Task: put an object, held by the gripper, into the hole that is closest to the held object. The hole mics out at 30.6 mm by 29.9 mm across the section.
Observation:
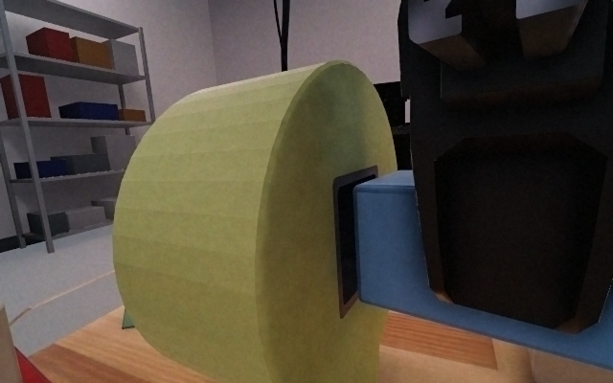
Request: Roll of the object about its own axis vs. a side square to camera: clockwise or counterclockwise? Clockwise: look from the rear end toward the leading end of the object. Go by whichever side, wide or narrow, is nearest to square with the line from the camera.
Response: counterclockwise

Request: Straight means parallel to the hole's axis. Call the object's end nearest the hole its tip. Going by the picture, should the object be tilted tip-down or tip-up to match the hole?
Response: tip-down

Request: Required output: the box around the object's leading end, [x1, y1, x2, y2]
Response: [350, 169, 397, 303]

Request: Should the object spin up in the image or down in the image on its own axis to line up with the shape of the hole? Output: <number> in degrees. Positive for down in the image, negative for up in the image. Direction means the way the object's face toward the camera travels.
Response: -0.9

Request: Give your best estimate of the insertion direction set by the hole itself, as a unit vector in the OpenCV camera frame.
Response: [-0.86, -0.02, 0.50]

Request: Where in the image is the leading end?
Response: (377, 229)

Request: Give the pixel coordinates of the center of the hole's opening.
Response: (361, 232)

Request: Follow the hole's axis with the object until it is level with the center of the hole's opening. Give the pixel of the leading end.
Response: (357, 227)

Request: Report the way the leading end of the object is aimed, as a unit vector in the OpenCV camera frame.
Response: [-0.80, -0.04, 0.60]

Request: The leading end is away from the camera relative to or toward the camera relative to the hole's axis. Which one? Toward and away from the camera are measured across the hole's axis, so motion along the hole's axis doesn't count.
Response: toward

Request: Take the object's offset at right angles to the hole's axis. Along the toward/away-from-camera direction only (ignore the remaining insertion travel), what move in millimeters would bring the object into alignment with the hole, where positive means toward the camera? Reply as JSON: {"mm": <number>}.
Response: {"mm": -4}

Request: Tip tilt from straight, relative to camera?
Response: 6.0° away from the camera.

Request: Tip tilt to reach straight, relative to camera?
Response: 6.0° toward the camera.

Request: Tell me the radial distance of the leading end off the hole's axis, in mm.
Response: 4 mm
